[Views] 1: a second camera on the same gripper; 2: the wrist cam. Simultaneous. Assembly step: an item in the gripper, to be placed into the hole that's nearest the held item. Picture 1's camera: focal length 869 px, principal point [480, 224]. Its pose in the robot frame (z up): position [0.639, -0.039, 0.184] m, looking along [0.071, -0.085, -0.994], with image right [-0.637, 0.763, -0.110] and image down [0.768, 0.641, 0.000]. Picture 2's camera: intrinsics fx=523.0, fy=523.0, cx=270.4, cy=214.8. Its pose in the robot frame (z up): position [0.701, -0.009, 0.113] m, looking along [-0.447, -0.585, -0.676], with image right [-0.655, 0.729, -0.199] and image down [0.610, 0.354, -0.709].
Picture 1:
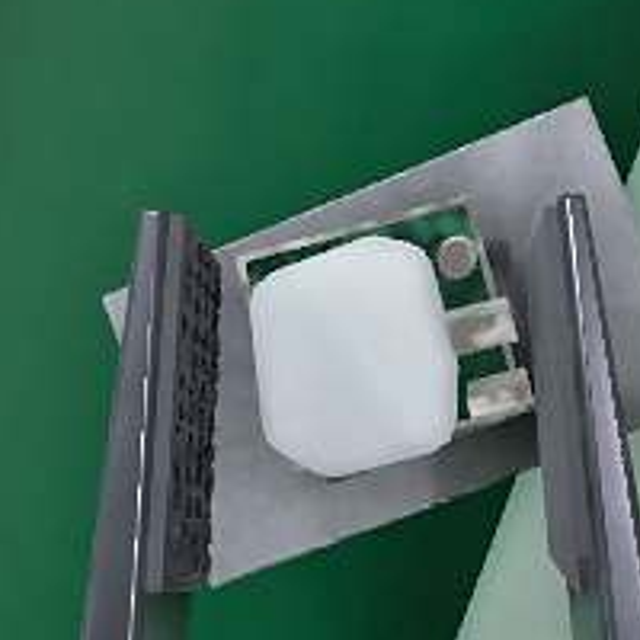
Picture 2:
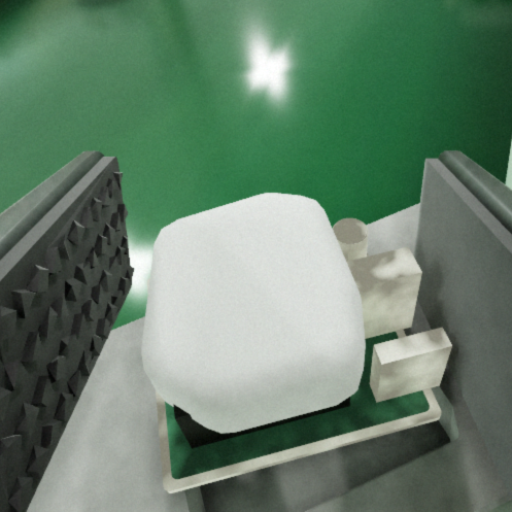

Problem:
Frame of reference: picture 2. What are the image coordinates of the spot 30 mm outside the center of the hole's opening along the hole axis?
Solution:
[253, 275]
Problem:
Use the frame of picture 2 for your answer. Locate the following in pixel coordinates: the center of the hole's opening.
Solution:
[291, 383]
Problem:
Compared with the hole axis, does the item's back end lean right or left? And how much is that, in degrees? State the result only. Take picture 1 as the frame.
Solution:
right, 6.4°
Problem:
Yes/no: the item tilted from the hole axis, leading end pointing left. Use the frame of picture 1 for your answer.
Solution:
yes
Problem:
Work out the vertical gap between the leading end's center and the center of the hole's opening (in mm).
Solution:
8.6 mm
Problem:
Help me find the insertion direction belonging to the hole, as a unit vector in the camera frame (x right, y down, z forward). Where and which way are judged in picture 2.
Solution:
[0.20, 0.71, 0.68]
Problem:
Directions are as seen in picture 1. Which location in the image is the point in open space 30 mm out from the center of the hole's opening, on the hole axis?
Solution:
[356, 369]
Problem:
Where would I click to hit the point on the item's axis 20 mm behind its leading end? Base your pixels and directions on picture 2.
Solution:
[270, 270]
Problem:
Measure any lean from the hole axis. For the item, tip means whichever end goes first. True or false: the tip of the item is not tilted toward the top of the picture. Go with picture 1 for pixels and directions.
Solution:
False
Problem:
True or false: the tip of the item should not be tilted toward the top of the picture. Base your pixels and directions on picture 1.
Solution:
True
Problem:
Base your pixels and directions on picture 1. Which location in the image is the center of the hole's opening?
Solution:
[398, 342]
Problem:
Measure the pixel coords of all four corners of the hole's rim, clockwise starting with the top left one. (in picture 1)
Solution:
[249, 284], [470, 194], [553, 401], [327, 487]
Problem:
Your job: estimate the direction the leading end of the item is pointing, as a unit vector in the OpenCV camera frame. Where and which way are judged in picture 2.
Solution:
[0.09, 0.68, 0.73]
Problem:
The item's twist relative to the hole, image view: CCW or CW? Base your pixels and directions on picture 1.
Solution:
CW
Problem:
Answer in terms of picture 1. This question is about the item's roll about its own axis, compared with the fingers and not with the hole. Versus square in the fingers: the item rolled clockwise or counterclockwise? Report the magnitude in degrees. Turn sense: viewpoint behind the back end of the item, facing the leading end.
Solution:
counterclockwise, 13.0°
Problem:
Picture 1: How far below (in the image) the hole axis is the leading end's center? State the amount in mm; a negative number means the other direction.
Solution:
-2.9
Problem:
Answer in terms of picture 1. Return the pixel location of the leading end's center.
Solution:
[386, 331]
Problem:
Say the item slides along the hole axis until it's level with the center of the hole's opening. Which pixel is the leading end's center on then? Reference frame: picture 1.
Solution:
[397, 325]
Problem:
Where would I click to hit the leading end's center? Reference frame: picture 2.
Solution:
[281, 342]
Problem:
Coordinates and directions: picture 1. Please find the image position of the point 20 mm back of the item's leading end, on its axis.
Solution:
[372, 355]
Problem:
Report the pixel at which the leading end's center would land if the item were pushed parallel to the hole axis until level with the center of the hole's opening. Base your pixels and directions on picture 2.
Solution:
[290, 368]
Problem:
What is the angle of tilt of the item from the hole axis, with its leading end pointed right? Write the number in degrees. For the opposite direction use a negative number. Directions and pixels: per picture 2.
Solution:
-5.2
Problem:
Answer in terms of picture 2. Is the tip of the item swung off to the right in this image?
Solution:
No.
